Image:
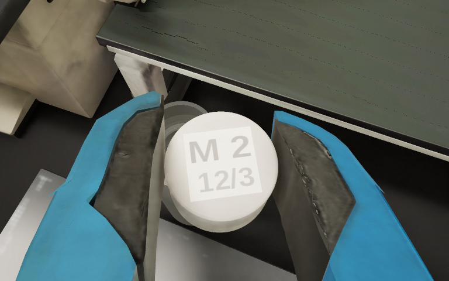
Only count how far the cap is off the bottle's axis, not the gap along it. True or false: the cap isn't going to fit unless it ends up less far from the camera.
False
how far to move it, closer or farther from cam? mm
farther, 31.9 mm
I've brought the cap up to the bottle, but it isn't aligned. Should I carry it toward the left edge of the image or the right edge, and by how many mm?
The left edge, 15.2 mm
